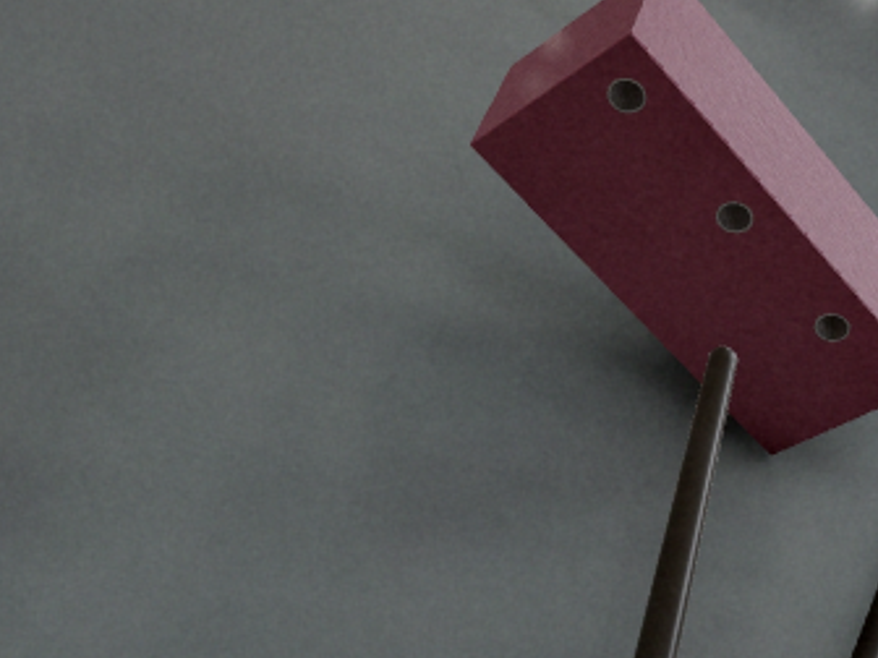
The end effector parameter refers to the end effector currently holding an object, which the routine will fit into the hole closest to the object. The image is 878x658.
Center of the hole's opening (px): (734, 217)
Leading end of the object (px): (724, 353)
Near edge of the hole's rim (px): (737, 204)
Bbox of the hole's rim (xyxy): [718, 204, 750, 230]
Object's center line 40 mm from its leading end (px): (675, 568)
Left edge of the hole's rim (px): (718, 214)
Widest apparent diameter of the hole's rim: 32 px
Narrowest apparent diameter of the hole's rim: 26 px
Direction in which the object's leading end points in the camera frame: [0.20, -0.67, 0.71]
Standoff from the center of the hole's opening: 0.0345 m
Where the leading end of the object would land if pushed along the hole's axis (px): (751, 221)
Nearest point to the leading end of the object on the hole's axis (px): (704, 348)
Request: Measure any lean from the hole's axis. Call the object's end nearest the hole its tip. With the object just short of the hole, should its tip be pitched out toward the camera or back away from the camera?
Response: Back away from the camera
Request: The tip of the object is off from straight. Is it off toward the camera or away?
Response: toward
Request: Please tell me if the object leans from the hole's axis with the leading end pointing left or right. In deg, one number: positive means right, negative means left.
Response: 1
